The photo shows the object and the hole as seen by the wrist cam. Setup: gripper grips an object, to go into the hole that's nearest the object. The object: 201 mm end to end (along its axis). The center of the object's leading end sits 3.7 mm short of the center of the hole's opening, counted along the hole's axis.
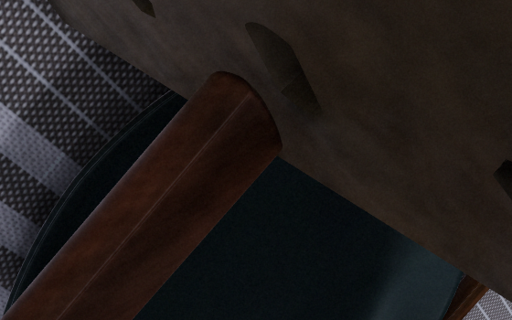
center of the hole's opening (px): [284, 70]
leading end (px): [256, 101]
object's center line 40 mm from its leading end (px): [85, 300]
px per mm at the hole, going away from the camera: 2.3
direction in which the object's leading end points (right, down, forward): [0.64, -0.76, 0.11]
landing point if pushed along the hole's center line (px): [274, 83]
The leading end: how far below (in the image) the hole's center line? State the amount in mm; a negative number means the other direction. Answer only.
0.3
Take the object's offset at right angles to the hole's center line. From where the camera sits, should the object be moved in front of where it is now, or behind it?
in front
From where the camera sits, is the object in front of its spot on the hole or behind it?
behind
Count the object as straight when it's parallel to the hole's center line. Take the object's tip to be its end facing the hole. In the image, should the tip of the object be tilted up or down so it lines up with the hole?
down
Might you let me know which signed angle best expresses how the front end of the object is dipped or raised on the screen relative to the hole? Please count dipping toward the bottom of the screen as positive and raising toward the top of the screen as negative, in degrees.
-4°
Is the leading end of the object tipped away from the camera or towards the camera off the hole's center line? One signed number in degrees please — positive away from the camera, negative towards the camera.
6
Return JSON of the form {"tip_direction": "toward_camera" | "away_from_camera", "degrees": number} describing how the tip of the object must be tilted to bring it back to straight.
{"tip_direction": "toward_camera", "degrees": 6}
